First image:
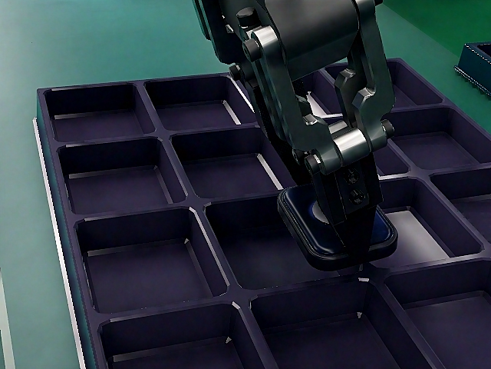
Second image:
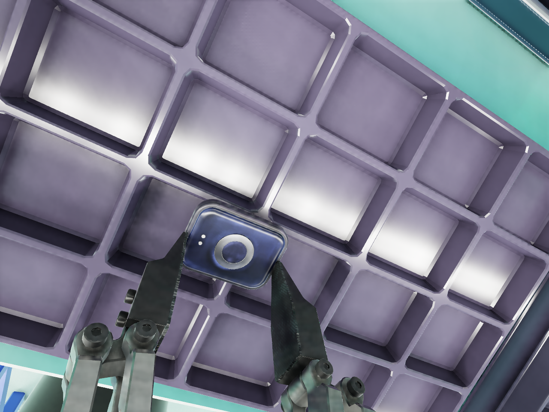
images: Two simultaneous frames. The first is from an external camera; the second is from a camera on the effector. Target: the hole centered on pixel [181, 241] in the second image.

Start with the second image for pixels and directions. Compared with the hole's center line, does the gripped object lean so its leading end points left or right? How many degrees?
0.5 degrees left
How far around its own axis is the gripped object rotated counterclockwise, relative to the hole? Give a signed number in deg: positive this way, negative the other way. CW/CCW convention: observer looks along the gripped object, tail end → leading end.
0.6
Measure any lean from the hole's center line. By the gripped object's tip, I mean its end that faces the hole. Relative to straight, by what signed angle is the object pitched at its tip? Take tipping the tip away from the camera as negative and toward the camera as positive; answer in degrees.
+7.0°
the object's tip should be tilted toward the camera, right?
no
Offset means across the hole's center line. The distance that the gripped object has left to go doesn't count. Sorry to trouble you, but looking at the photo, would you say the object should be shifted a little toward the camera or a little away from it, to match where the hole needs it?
away
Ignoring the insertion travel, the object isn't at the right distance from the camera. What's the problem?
It's too close to the camera.
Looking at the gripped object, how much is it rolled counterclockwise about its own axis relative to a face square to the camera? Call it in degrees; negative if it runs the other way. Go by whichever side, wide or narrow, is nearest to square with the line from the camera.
-32.6
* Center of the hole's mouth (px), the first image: (279, 235)
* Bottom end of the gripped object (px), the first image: (335, 228)
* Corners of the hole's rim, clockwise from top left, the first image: (200, 203), (309, 189), (366, 271), (241, 291)
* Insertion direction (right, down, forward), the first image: [-0.04, 0.85, 0.52]
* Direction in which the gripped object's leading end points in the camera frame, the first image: [0.05, 0.81, 0.59]
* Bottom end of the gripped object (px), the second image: (233, 242)
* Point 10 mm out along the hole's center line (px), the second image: (179, 248)
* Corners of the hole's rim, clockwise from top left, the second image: (141, 171), (256, 221), (215, 302), (101, 263)
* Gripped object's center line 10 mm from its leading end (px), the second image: (234, 251)
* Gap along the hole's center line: 17.0 mm
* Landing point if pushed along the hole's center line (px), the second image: (231, 232)
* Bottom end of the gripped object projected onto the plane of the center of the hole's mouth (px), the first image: (331, 260)
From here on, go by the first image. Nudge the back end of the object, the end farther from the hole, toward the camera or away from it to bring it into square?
Away from it
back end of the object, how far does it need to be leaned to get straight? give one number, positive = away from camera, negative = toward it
+5.4°
